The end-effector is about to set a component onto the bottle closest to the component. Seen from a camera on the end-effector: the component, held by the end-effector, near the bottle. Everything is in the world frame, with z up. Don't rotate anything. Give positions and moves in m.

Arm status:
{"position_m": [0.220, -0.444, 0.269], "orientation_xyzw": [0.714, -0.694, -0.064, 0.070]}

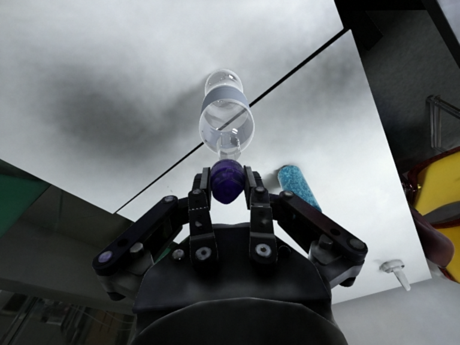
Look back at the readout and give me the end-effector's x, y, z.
[0.220, -0.444, 0.269]
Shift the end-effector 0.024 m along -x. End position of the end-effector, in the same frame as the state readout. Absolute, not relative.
[0.196, -0.444, 0.269]
